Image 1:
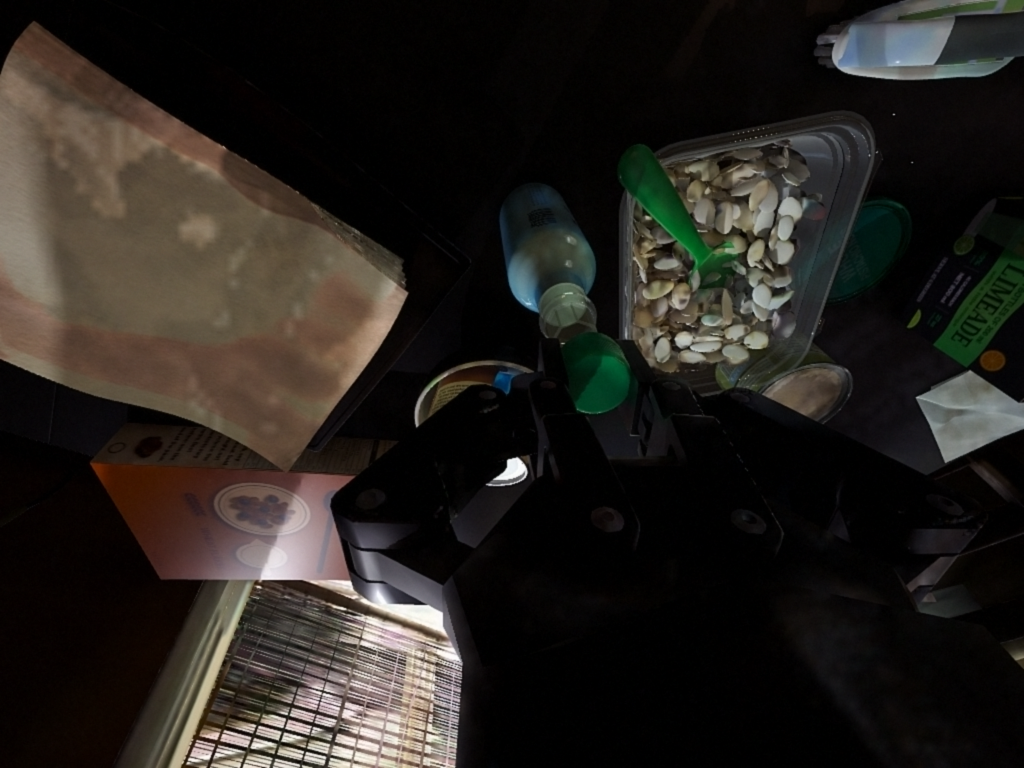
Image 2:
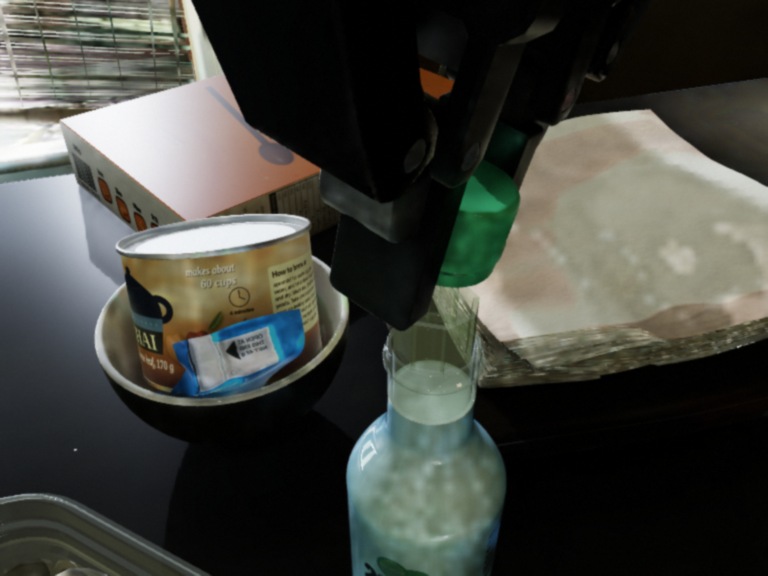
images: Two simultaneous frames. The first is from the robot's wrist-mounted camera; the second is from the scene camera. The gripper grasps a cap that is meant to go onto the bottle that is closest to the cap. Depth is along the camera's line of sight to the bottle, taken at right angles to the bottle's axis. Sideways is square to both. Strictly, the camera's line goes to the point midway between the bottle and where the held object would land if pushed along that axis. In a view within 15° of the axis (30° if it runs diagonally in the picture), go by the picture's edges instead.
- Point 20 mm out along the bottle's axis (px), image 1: [585, 370]
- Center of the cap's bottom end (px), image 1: [588, 362]
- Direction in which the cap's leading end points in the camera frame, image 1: [0.00, -0.47, 0.88]
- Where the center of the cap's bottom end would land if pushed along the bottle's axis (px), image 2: [436, 306]
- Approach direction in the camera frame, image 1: [-0.07, -0.63, 0.77]
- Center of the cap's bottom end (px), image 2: [439, 250]
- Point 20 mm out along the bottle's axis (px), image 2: [441, 230]

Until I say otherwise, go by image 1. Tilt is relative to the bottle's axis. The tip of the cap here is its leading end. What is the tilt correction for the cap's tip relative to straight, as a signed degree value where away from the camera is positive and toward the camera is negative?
-12°

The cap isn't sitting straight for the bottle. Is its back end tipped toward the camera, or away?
Toward
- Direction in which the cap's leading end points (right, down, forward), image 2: [-0.20, 0.74, 0.65]

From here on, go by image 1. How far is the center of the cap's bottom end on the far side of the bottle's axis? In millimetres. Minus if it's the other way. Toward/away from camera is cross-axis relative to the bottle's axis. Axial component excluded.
-0.2
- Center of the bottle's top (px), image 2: [436, 301]
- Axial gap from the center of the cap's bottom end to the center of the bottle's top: 16.3 mm
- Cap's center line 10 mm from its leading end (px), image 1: [592, 373]
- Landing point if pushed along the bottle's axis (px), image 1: [580, 339]
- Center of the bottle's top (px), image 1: [575, 341]

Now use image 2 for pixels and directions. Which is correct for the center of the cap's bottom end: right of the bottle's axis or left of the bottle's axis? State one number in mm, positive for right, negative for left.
-0.1
